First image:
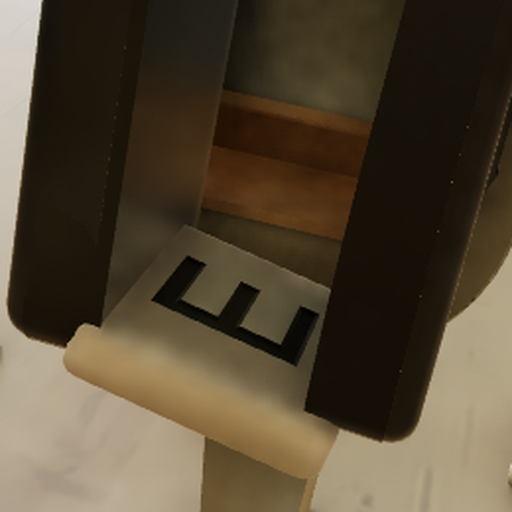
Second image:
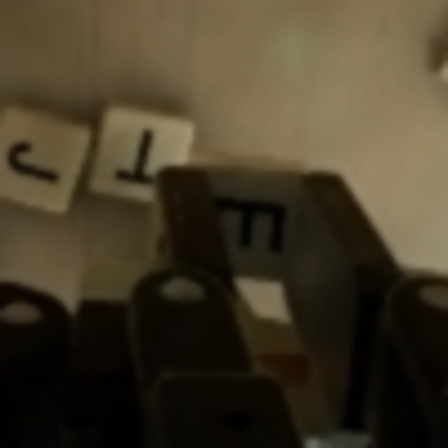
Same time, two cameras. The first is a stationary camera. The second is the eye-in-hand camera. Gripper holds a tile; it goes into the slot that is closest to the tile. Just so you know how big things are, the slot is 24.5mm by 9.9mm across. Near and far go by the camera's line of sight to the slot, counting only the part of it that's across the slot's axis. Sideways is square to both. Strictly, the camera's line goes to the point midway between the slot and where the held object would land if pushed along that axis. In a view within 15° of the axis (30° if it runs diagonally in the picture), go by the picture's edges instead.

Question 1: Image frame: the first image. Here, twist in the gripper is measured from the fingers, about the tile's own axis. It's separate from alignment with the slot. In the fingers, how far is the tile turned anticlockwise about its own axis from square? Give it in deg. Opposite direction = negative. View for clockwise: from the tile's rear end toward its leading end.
-9
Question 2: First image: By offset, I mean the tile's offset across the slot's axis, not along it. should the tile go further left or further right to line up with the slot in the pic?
further left
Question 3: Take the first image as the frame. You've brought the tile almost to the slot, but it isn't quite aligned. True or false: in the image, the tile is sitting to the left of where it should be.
False
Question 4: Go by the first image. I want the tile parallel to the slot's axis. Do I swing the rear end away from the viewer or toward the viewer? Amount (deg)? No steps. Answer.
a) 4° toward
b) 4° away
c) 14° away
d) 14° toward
b
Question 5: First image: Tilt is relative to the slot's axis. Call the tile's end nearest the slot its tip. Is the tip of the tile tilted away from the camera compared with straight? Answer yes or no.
yes
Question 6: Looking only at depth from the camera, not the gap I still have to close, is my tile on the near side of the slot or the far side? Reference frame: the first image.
It's on the far side.
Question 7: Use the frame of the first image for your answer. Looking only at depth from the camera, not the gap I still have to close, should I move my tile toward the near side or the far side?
Toward the near side.
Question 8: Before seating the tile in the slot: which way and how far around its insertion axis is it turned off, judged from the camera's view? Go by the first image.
clockwise 12°
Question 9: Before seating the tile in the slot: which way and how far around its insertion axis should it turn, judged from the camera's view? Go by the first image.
counterclockwise 12°
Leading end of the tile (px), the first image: (265,280)
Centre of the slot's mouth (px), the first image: (301,170)
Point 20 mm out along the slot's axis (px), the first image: (241,275)
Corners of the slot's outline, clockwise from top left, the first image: (179,92), (442,151), (421,247), (169,188)
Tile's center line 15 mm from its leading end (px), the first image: (211,372)
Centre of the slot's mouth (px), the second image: (241,368)
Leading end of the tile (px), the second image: (238,274)
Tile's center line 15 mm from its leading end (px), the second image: (247,185)
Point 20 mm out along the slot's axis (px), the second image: (251,246)
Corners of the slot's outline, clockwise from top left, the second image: (159,352), (310,354), (328,385), (167,383)
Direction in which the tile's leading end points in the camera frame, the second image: [-0.05, 0.96, 0.27]
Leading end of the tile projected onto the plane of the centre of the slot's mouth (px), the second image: (232,356)
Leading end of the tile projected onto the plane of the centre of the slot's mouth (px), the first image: (302,208)
